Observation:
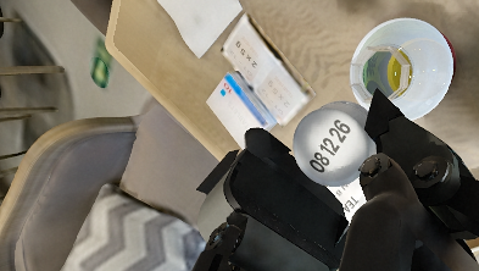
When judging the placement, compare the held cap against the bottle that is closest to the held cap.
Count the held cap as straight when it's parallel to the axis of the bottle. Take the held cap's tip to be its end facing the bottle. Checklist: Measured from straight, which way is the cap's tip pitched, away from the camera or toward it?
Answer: The tip is pitched 3° away from the camera.

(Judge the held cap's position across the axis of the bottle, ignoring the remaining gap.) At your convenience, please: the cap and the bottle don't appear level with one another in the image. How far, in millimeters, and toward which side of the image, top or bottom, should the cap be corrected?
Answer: Toward the top, 19.7 mm

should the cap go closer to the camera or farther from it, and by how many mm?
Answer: closer to the camera, 18.6 mm
